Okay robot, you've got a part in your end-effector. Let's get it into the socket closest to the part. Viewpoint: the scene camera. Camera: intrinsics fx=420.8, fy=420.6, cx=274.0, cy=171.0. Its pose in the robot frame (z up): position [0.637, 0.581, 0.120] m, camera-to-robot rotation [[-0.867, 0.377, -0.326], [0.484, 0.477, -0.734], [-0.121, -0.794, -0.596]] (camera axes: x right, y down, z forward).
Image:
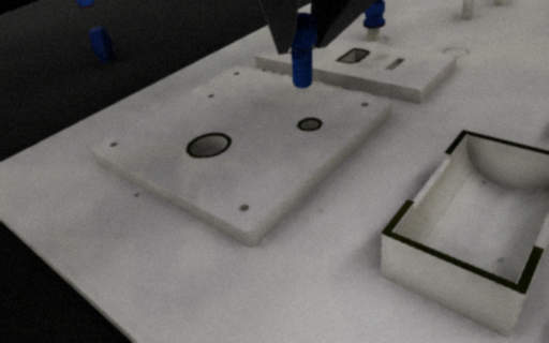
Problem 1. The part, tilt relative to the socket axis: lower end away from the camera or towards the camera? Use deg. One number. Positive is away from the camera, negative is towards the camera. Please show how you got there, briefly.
If it were straight, the part would be seen about 65° from end-on
It's seen about 53° from end-on
Its top leans 65 - 53 = 12° towards the camera, so its lower end points away from the camera
Answer: 12

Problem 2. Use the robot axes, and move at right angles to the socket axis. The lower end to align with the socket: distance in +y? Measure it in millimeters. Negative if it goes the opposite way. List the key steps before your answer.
Move right ≈ 1.7 mm, along [-0.86, 0.50, 0.00]
Move away from the camera ≈ 9.2 mm, along [-0.50, -0.86, 0.00]
y: 1.7 × 0.5 + 9.2 × -0.86 = -7.1 mm
Answer: -7.1

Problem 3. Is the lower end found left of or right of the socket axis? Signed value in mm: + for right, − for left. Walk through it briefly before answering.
Lower end at [302, 82], socket at [309, 124]
Gap along the axis ≈ 26.5 mm
Pushed straight in, it lands at [307, 134]
Its miss has a component of 3.5 px left
Scale that way ≈ 2.11 px/mm
Offset = 3.5 / 2.11 = 1.7 mm
Answer: -1.7

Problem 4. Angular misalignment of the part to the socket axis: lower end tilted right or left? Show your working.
Lower end at [302, 82]
20 mm back along its center line: [301, 41]
If it were straight, that would be at [298, 36]
The difference has a component of 2.2 px right
At about 2.53 px/mm, that's 2.2 / 2.53 = 0.9 mm
Its top leans asin(0.9 / 20) = 3° that way, so its lower end points left
Answer: Left

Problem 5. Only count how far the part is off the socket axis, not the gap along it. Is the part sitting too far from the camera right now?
No

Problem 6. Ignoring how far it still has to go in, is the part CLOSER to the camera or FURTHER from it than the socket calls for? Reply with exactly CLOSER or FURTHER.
CLOSER

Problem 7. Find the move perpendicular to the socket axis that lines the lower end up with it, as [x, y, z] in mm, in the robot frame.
[-6.1, -7.1, 0.0]

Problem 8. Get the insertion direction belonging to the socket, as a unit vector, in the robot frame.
[0.00, 0.00, -1.00]

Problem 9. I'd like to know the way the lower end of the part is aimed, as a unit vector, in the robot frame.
[-0.07, -0.20, -0.98]

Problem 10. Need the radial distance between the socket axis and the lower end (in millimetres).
9.4
